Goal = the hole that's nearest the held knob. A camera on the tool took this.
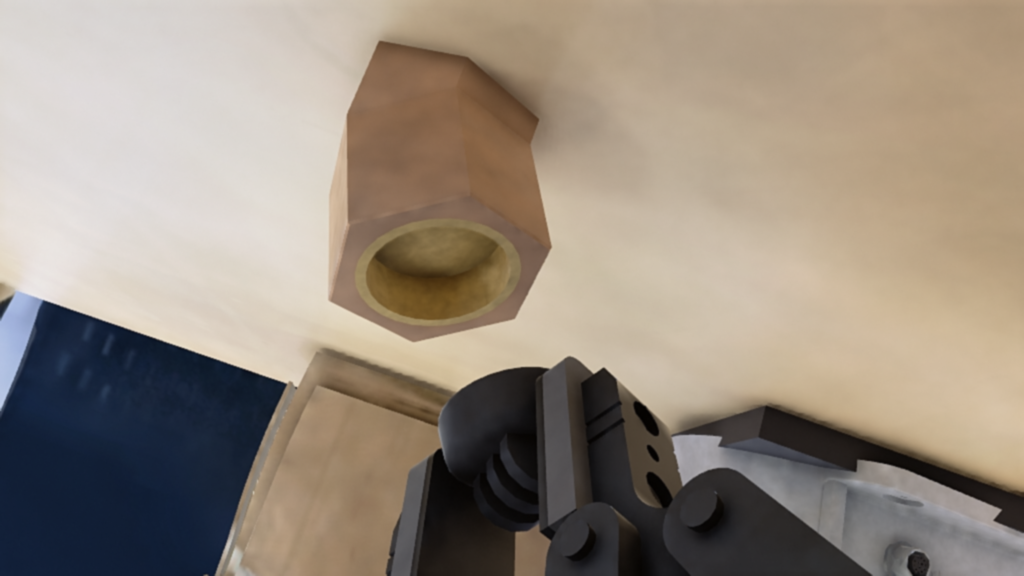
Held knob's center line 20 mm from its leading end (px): (535, 505)
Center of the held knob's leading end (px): (508, 409)
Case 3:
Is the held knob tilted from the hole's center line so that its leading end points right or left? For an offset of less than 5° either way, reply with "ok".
Left
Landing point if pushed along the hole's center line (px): (487, 264)
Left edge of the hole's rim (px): (366, 284)
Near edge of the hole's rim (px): (431, 226)
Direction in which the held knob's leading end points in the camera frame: [-0.24, -0.73, 0.64]
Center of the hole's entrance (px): (439, 276)
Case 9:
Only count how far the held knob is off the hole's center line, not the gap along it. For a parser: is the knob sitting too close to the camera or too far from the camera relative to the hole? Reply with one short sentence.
It is too close to the camera.
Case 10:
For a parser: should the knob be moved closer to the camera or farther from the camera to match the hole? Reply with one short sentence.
It should be moved farther from the camera.
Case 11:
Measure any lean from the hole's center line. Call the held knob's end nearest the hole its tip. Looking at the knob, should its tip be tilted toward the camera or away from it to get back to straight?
toward
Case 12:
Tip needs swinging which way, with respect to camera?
Toward the camera.
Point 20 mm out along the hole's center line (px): (446, 352)
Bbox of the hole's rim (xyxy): [365, 226, 510, 319]
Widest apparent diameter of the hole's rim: 145 px
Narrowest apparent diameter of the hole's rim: 92 px
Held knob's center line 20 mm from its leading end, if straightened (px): (522, 509)
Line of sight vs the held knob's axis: 57.8°
